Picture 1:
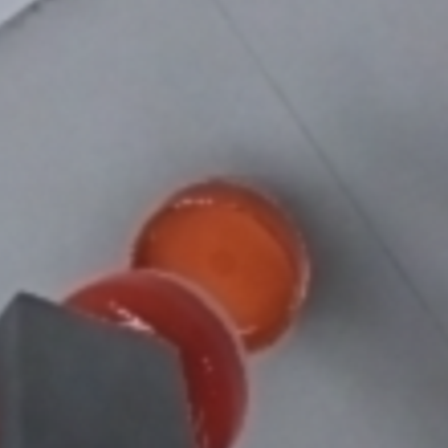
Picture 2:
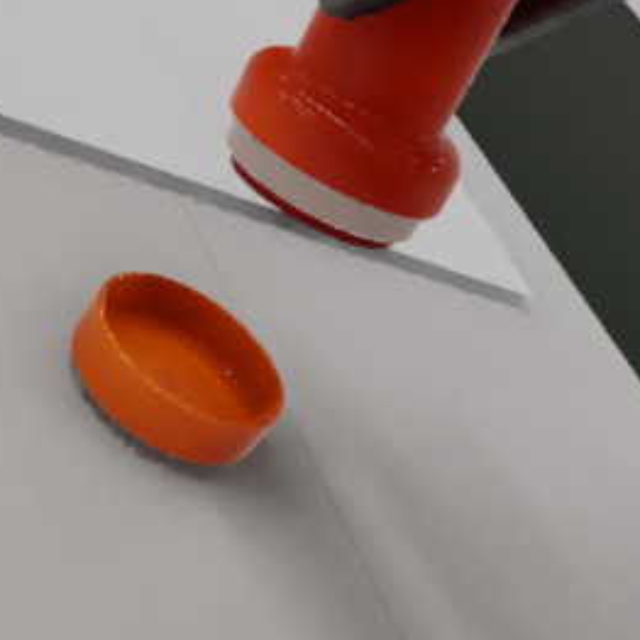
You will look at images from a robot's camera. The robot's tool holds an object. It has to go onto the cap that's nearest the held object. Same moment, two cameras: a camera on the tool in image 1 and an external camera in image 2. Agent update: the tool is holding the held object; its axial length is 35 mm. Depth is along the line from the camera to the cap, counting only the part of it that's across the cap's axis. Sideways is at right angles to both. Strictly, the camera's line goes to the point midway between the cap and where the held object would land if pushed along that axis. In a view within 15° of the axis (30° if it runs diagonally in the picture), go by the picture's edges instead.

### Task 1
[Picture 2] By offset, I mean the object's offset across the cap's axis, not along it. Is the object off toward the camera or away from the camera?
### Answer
away from the camera
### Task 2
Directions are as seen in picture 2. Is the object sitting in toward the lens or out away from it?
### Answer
out
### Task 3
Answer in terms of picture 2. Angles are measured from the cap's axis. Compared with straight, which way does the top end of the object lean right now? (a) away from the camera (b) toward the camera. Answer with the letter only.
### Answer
a
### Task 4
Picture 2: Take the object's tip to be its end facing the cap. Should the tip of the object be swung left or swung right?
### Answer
It should be swung left.
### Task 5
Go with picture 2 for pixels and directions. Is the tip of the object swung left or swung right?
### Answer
It's swung right.
